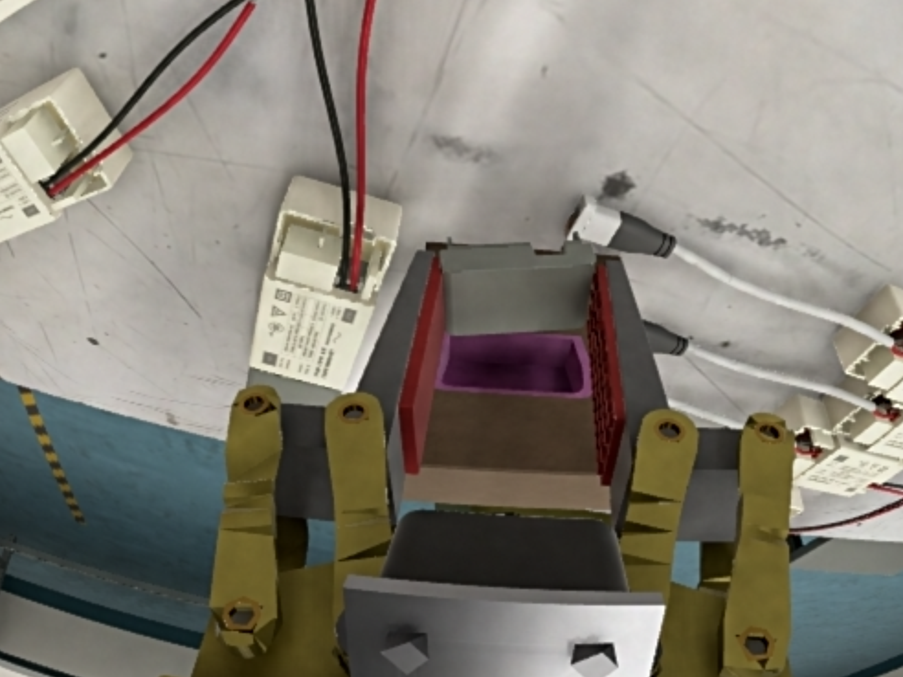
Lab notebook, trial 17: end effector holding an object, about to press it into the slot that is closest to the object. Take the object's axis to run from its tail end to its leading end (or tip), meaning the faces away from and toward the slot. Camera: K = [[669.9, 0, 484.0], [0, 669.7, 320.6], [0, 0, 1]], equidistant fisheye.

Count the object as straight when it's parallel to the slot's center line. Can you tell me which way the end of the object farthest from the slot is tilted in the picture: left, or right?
Left
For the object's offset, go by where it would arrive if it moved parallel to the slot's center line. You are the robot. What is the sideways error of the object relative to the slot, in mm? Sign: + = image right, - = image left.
-2.1 mm
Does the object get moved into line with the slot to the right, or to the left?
right
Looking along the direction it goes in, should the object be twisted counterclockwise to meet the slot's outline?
No.
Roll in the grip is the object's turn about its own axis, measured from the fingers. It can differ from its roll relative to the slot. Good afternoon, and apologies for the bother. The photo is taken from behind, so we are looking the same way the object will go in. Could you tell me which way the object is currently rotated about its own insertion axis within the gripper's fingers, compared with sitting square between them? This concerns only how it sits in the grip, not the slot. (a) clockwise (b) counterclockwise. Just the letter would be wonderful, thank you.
b
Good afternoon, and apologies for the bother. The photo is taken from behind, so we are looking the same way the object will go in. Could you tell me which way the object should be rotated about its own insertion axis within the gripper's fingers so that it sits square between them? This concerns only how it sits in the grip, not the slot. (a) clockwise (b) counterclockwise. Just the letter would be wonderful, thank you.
a
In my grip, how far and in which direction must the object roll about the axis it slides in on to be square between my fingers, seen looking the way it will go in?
8° clockwise
